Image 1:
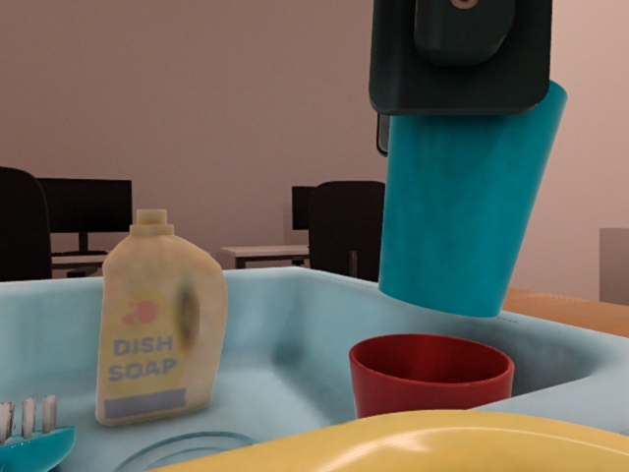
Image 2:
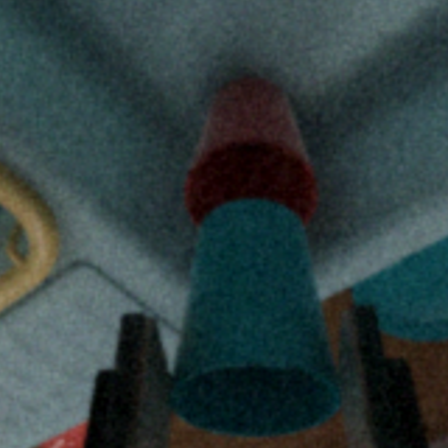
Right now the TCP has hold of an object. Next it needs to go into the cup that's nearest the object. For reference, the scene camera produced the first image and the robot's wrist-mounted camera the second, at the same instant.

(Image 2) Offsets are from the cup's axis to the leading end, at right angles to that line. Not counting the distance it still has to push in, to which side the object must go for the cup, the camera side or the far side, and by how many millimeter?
To the camera side, 2 mm.
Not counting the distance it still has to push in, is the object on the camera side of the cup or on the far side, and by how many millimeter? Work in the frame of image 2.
On the far side, 2 mm.
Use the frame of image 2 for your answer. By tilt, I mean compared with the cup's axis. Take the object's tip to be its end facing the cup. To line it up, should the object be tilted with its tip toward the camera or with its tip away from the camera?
Tilt it 10° with its tip away from the camera.
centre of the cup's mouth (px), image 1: (426, 354)
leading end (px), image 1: (436, 299)
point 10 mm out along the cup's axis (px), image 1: (426, 316)
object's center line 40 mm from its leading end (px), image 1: (464, 149)
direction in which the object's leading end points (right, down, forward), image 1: [-0.16, 0.98, 0.05]
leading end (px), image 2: (251, 234)
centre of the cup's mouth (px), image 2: (250, 198)
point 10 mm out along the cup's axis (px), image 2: (251, 218)
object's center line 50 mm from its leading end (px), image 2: (254, 391)
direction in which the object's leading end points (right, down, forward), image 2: [0.01, -0.78, 0.62]
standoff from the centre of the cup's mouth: 0.015 m
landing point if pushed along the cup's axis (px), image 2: (251, 205)
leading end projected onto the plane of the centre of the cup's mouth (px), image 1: (436, 354)
